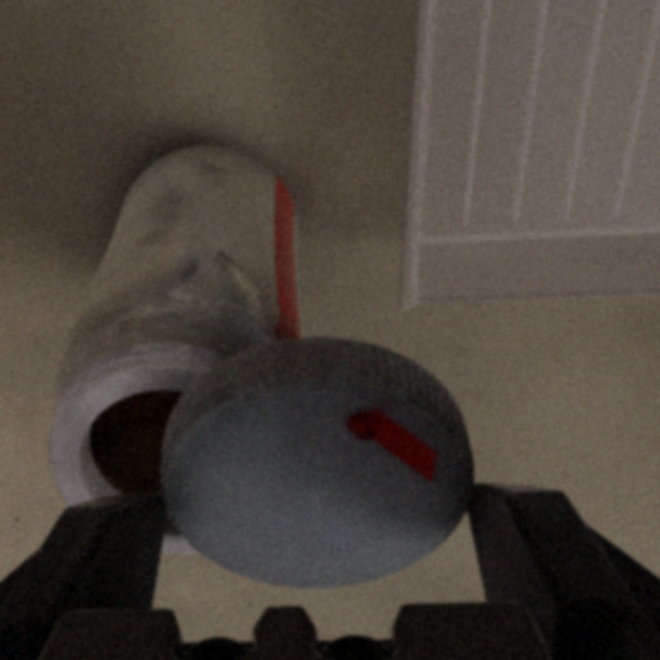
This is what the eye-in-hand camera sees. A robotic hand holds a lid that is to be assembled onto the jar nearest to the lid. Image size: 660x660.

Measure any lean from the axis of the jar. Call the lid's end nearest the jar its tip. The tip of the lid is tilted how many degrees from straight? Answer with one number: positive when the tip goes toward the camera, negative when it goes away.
+5°
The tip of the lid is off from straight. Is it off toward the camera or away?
toward
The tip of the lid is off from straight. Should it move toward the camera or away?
away
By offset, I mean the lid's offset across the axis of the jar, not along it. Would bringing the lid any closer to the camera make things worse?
Yes
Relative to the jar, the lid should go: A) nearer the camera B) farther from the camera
B
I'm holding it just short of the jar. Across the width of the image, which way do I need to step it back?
To the left.
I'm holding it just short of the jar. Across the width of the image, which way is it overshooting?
To the right.
